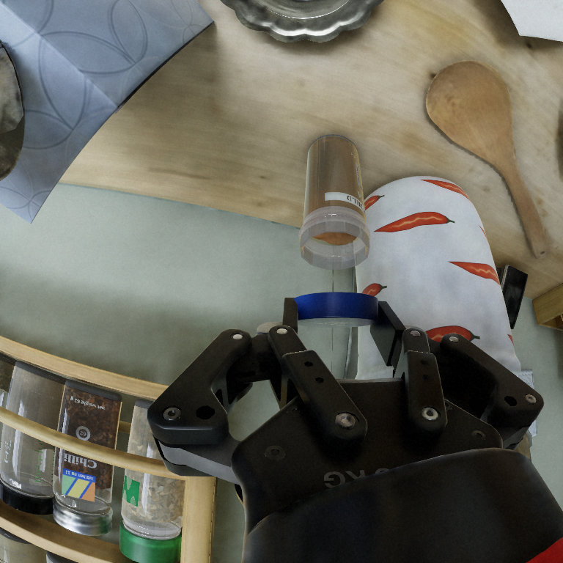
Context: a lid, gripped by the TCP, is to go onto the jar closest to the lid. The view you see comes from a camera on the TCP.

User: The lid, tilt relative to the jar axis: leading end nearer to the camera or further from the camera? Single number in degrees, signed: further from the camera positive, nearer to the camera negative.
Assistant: -13.1
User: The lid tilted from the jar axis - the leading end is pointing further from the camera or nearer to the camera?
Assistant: Nearer
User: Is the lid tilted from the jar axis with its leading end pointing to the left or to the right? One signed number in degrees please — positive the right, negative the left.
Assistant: -0.9
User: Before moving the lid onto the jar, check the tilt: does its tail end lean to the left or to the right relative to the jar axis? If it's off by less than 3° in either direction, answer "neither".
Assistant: neither
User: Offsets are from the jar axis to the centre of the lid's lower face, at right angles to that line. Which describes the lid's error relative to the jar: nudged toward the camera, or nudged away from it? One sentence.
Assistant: It's nudged away from the camera.
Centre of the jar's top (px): [334, 252]
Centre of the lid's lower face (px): [335, 301]
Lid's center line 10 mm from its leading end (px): [335, 318]
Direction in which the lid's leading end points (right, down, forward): [0.03, -0.97, 0.26]
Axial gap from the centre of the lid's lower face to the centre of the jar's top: 32.6 mm
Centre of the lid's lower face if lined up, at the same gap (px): [334, 299]
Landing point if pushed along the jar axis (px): [334, 254]
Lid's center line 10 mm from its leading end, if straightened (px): [335, 317]
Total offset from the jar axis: 2.5 mm
